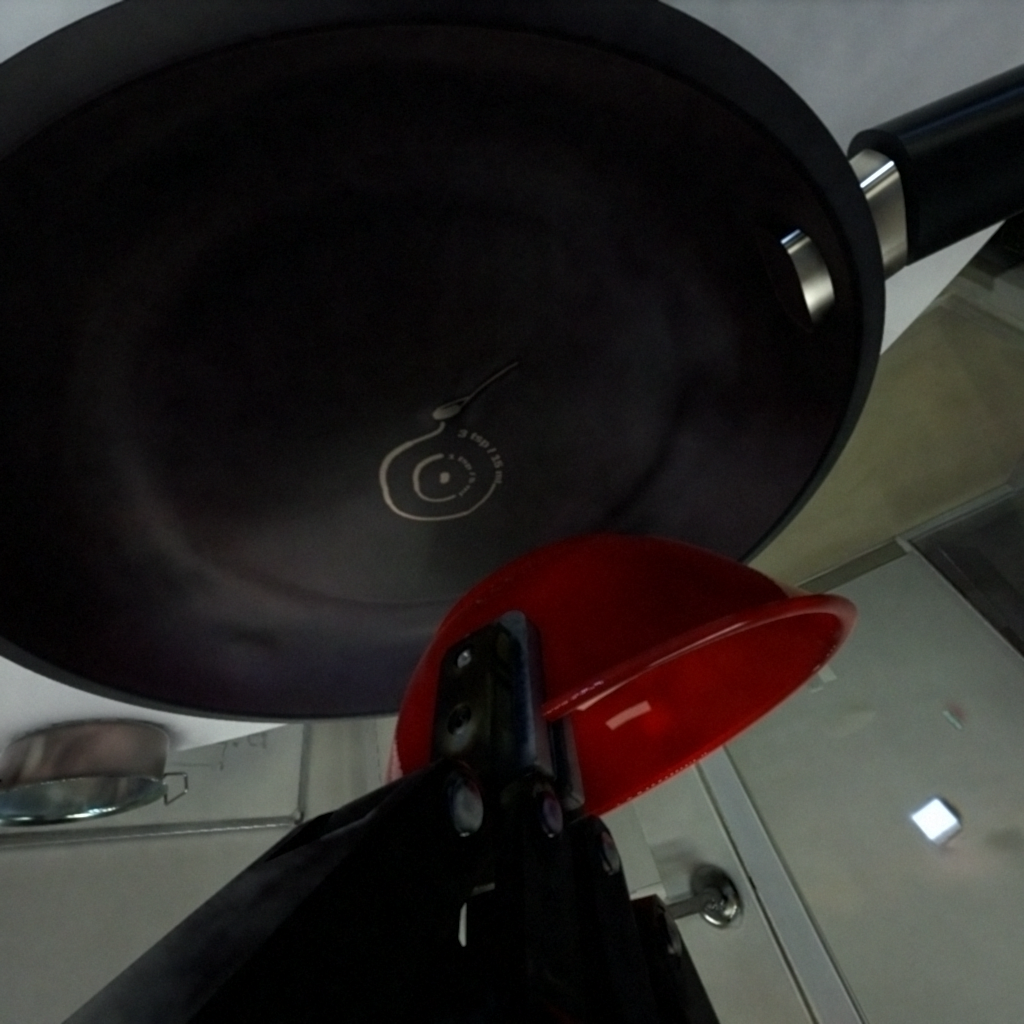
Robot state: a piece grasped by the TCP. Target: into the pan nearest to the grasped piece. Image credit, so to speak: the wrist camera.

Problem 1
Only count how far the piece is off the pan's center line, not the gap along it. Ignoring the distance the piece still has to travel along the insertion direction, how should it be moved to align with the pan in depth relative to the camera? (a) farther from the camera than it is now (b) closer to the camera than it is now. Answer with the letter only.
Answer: b
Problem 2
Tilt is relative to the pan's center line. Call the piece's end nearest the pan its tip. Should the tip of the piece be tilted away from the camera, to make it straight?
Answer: No
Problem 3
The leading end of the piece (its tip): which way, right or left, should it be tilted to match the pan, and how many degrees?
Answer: Right, 8°
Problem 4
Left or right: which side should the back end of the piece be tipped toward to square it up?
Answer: Left
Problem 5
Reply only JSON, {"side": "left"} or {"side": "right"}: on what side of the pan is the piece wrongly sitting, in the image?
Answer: {"side": "right"}
